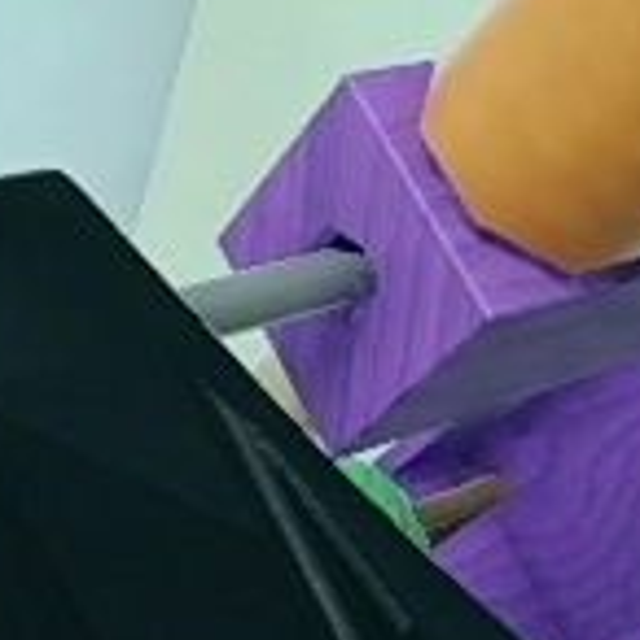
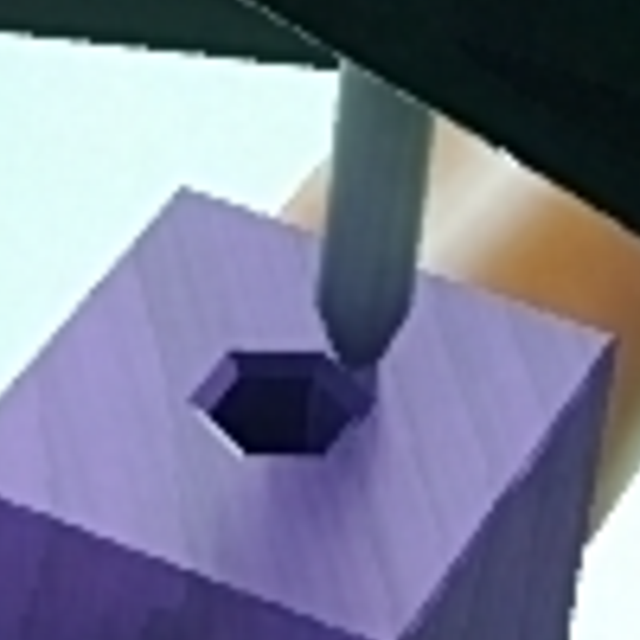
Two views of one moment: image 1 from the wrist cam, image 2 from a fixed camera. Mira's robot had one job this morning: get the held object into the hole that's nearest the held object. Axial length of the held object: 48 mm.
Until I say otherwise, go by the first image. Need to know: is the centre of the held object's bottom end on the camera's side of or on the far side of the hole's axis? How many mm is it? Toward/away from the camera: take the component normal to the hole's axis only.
camera's side, 4.4 mm
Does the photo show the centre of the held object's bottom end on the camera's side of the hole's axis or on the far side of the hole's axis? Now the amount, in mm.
camera's side, 4.4 mm
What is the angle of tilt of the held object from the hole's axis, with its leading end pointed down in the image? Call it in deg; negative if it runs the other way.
-1
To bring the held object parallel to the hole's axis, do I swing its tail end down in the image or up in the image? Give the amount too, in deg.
up, 1°
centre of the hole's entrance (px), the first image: (336, 275)
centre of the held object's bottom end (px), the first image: (367, 269)
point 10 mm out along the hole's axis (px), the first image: (234, 301)
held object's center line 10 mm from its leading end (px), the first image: (263, 296)
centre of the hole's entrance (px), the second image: (281, 403)
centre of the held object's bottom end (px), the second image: (357, 356)
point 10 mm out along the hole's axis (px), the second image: (298, 223)
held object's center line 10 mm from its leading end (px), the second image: (378, 178)
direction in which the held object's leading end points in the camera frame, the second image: [-0.01, 0.75, 0.66]
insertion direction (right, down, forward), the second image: [0.00, 0.75, 0.66]
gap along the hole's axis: 0.5 mm
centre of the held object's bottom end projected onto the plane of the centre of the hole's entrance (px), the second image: (356, 365)
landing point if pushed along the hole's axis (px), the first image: (372, 267)
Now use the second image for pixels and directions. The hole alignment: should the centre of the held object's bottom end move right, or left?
left
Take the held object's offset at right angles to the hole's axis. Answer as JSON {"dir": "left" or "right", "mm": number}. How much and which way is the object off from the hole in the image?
{"dir": "right", "mm": 3.1}
